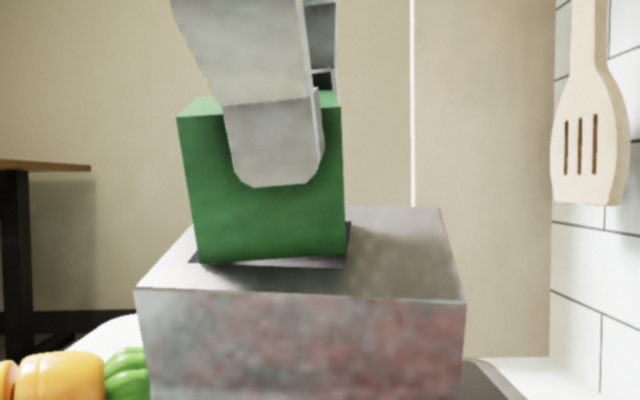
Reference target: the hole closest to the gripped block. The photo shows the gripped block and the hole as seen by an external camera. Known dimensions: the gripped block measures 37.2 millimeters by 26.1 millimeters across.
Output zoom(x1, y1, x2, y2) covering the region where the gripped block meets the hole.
zoom(100, 40, 400, 340)
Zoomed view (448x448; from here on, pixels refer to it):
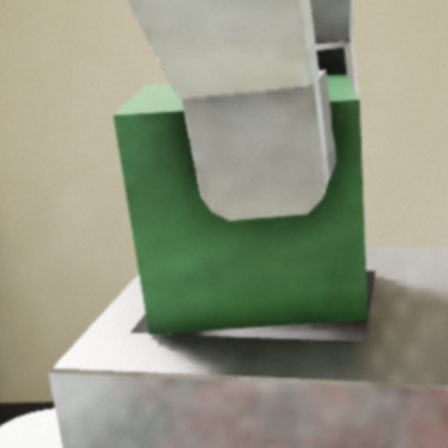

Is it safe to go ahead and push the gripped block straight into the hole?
Not yet. Roll the gripped block 10.2° clockwise, as seen from its tail end. Then push it straight in.

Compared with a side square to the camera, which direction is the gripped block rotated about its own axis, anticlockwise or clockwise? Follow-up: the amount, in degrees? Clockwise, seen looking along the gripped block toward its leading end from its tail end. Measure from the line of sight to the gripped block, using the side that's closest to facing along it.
4.2° clockwise

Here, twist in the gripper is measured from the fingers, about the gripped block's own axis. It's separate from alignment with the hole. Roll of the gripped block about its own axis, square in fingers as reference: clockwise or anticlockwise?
Anticlockwise

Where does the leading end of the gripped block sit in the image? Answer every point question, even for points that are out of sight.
[261, 293]

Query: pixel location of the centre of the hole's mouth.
[262, 299]

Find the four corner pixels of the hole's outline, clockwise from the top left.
[182, 266], [375, 270], [364, 341], [129, 332]

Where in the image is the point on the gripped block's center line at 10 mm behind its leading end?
[256, 244]

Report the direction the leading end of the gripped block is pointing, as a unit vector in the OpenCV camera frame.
[0.05, 0.93, 0.37]

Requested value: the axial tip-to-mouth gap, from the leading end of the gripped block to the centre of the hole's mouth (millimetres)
1.1

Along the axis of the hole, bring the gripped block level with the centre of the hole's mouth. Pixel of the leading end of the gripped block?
[261, 299]
